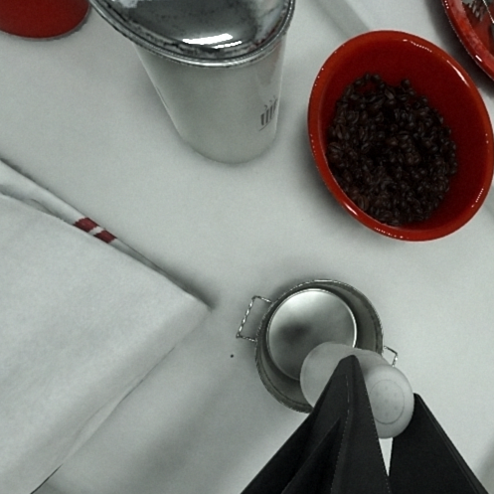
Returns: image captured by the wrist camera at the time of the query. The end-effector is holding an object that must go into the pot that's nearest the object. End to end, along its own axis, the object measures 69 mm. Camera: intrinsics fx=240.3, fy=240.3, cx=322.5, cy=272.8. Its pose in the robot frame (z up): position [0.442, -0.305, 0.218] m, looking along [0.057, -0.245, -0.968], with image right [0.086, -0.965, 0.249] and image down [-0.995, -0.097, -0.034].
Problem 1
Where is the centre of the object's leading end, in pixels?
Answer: (332, 375)
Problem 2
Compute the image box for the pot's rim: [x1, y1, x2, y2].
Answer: [257, 281, 382, 411]
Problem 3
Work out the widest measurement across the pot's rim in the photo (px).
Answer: 133 px
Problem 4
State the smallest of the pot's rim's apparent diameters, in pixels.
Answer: 122 px
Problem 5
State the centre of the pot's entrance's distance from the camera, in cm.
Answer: 18.7 cm
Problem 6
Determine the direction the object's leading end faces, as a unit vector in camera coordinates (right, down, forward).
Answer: [-0.28, 0.24, 0.93]
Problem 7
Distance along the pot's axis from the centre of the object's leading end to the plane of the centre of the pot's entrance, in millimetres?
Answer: 16.1 mm
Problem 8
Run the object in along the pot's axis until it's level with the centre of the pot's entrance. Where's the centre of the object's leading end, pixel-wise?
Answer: (326, 367)
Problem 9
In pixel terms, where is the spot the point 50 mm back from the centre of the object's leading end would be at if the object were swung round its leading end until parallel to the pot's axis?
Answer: (363, 415)
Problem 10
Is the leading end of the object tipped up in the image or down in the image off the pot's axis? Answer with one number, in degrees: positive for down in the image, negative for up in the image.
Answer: +12.2
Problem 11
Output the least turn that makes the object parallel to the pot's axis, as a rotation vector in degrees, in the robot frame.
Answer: [-1, -12, 0]
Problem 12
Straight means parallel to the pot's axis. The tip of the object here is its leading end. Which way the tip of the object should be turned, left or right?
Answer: It should be turned to the right.
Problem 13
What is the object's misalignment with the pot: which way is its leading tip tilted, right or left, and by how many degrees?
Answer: Left, 2.4 degrees
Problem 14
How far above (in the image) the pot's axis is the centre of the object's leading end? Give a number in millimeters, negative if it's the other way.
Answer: -16.1
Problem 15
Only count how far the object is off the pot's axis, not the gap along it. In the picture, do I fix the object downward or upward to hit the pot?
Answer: Fix it upward in the picture.
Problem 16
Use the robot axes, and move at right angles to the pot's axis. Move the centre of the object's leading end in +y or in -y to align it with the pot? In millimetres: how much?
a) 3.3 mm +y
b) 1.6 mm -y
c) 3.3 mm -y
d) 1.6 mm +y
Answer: a
